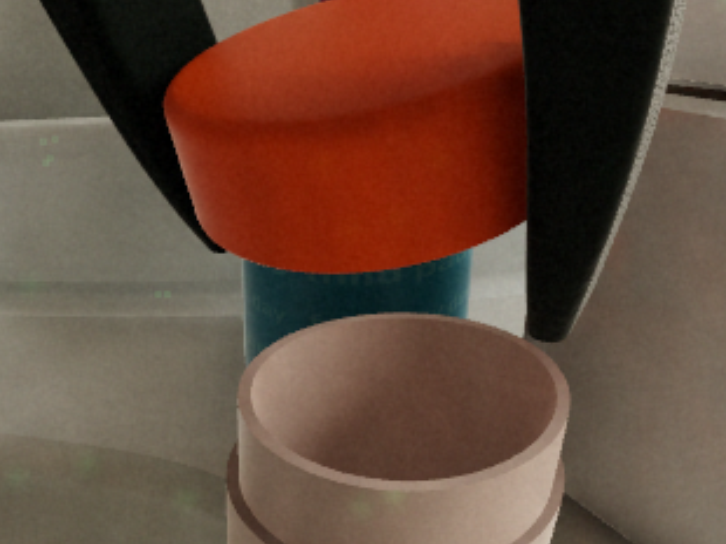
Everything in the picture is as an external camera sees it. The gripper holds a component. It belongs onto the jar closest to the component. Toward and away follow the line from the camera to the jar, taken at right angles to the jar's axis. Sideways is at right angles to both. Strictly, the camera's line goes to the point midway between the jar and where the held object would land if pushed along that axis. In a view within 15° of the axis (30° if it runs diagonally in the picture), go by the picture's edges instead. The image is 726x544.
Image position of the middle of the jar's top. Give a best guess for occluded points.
(405, 385)

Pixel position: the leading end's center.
(387, 157)

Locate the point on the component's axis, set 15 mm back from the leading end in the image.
(366, 55)

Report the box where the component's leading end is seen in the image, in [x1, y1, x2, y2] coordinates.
[197, 79, 583, 275]

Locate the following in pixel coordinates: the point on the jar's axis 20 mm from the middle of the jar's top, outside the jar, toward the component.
(413, 262)

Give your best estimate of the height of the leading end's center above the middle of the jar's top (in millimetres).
34.6 mm

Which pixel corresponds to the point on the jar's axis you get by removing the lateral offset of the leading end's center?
(415, 161)

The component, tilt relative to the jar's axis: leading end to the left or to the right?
right

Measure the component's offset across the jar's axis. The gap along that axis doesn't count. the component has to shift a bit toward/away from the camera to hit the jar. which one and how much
toward, 2.4 mm

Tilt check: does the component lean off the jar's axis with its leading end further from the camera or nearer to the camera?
further

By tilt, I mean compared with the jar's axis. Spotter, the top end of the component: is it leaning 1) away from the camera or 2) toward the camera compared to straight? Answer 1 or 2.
2
